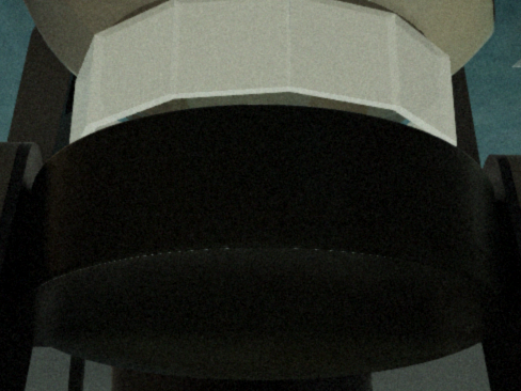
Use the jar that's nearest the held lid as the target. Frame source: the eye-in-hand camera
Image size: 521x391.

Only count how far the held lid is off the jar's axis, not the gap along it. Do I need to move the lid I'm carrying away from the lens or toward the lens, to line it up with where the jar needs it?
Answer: I need to move it away from the lens.
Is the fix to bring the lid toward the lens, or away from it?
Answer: Away from the lens, 3.6 mm.
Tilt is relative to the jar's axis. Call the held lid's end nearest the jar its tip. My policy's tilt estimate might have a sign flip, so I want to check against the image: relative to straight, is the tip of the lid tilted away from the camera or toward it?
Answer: The tip is tilted away from the camera.
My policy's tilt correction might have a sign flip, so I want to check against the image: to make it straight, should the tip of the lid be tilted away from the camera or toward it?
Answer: The tip should be tilted toward the camera.
